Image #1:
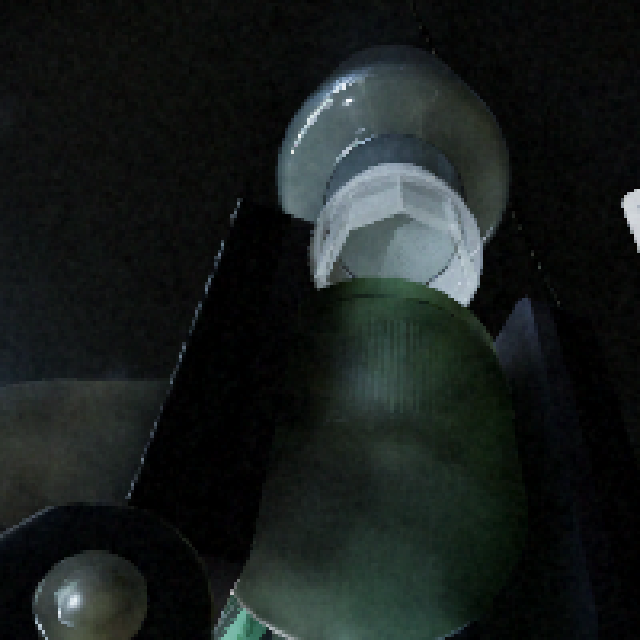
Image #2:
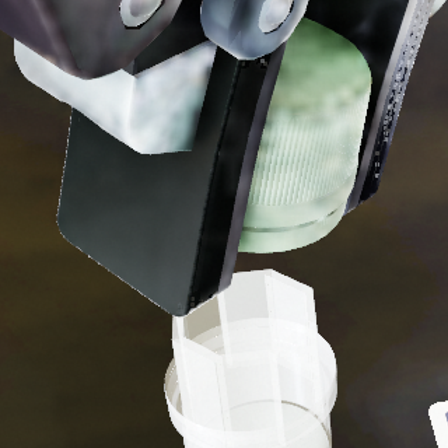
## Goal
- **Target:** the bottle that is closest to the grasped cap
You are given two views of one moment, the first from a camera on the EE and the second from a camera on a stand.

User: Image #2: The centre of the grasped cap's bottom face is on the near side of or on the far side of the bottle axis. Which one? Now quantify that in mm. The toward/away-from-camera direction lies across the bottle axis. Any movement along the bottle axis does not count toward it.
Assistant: near side, 3.2 mm
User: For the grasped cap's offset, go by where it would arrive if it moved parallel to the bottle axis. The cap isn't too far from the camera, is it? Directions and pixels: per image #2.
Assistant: No, it isn't.
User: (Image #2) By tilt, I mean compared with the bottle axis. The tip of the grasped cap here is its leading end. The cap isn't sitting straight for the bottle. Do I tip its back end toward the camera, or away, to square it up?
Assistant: Away
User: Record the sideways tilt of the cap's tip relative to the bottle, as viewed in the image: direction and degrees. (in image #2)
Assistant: Left, 12°
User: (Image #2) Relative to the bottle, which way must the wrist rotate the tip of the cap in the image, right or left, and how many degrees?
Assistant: Right, 12 degrees
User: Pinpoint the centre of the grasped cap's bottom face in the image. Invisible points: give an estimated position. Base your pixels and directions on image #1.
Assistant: [377, 383]
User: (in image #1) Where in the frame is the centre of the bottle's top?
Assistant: [397, 281]
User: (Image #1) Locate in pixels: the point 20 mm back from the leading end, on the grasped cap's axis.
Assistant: [370, 548]
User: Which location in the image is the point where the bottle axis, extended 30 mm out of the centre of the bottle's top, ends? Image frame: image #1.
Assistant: [399, 388]
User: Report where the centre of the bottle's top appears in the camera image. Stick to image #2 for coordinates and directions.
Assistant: [244, 313]
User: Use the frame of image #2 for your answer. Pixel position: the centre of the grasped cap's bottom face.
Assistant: [248, 190]
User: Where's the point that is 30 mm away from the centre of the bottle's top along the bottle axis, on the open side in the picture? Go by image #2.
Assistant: [222, 124]
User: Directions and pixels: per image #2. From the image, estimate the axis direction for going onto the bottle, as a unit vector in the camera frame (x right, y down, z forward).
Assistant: [0.00, 0.87, 0.50]
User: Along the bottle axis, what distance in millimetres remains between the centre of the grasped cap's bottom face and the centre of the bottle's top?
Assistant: 21.9 mm
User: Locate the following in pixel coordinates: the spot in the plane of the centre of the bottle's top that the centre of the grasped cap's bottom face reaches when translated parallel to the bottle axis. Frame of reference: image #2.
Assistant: [262, 325]
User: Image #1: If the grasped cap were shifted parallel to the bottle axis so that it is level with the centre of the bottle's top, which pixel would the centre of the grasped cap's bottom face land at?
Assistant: [380, 306]
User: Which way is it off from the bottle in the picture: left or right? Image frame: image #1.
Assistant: Left
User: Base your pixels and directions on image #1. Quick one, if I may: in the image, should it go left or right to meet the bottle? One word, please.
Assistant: right
